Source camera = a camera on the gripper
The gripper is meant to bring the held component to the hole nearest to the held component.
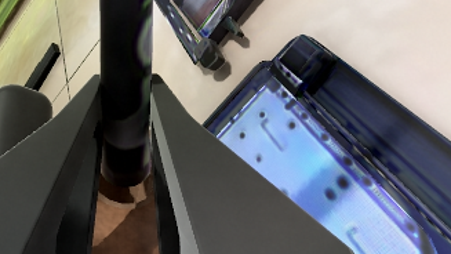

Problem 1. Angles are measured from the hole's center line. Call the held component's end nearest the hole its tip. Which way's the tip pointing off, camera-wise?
Away from the camera.
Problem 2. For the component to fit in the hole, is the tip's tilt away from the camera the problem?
Yes
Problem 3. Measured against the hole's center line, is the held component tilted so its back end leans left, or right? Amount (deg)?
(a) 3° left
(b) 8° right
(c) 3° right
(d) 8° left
d
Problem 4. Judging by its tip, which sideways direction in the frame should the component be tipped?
Left
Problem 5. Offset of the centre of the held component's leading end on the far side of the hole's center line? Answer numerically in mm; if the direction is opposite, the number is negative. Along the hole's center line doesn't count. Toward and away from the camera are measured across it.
-3.8
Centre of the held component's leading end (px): (125, 168)
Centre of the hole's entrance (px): (123, 178)
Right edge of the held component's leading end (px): (150, 171)
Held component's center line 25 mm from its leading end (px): (125, 114)
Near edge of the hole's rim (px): (118, 203)
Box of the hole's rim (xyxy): [93, 157, 152, 203]
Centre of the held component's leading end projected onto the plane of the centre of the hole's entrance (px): (122, 186)
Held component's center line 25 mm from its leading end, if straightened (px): (137, 109)
